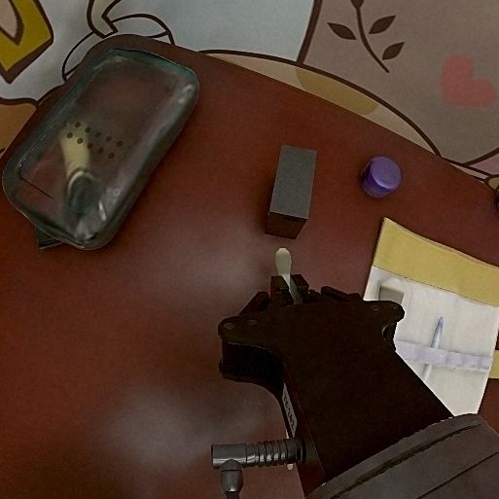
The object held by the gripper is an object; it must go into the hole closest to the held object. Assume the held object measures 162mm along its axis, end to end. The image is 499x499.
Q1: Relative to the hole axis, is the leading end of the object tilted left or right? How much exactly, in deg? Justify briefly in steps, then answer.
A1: Leading end at [282, 248]
50 mm back along its center line: [287, 322]
If it were straight, that would be at [266, 322]
The difference has a component of 21.1 px right
At about 1.55 px/mm, that's 21.1 / 1.55 = 13.6 mm
Its rear end leans asin(13.6 / 50) = 16° that way, so its leading end points left
So: left, 16 degrees

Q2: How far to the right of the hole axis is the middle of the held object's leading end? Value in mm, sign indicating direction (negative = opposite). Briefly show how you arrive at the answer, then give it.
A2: Leading end at [282, 248], hole at [290, 219]
Gap along the axis ≈ 20.3 mm
Pushed straight in, it lands at [287, 220]
Its miss has a component of 2.5 px left
Scale that way ≈ 1.45 px/mm
Offset = 2.5 / 1.45 = 1.7 mm
So: -1.7

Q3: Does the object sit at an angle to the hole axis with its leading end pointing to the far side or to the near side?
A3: near side
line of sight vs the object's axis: 81 degrees
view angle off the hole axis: 71 degrees
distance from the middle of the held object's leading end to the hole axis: 4.2 mm
